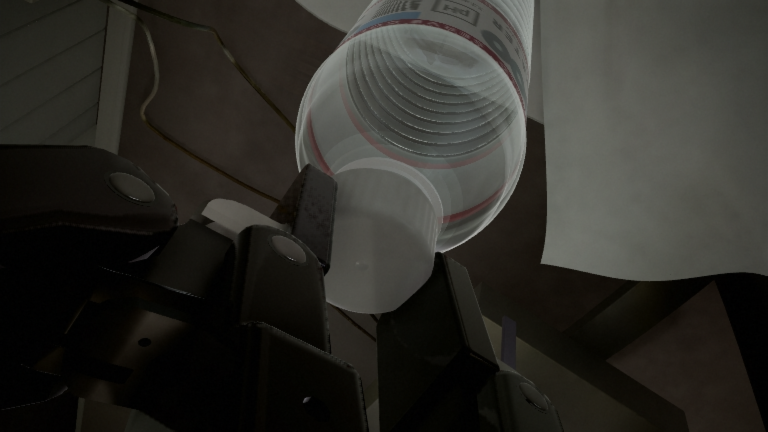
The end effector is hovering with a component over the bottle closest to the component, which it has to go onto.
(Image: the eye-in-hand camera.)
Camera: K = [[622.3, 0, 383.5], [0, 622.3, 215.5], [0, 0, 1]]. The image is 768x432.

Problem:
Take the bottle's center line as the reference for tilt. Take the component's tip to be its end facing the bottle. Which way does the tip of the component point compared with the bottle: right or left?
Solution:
Left
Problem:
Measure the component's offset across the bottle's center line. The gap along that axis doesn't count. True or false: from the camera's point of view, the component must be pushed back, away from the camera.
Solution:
True
